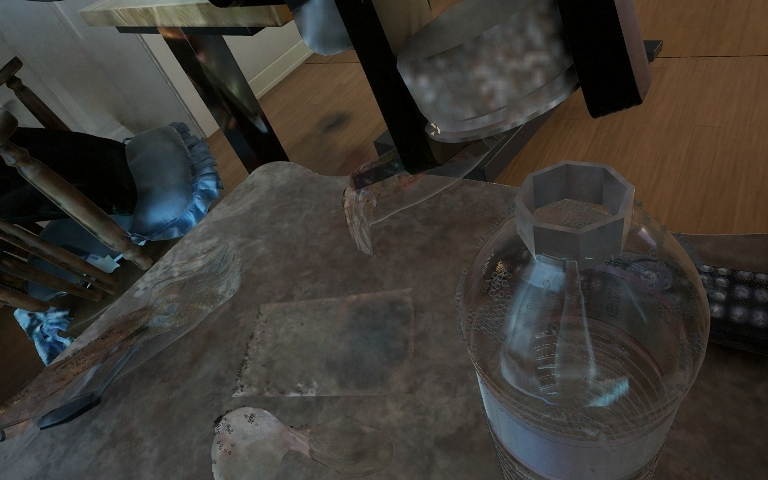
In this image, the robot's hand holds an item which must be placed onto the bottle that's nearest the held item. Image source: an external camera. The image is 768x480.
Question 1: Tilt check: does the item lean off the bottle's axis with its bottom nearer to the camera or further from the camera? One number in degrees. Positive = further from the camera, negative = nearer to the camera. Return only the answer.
-5
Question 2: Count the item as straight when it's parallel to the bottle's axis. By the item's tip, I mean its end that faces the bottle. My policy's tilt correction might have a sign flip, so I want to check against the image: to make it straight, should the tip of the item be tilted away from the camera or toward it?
The tip should be tilted away from the camera.
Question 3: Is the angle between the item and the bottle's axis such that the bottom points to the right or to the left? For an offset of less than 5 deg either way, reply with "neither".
right
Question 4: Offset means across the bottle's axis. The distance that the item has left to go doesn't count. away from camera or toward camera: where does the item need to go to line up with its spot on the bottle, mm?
away from camera, 6.8 mm
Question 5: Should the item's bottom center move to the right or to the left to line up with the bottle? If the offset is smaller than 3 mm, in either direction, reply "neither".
right
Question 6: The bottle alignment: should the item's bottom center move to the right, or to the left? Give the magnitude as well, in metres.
0.0113 m right
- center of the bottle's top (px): (571, 194)
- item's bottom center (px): (504, 92)
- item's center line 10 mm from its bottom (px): (483, 38)
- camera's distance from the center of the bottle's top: 10.9 cm
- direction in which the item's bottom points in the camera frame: [0.48, 0.72, 0.51]
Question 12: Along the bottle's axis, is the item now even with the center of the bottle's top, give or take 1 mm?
no
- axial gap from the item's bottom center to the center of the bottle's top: 0.0307 m
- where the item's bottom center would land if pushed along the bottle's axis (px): (518, 218)
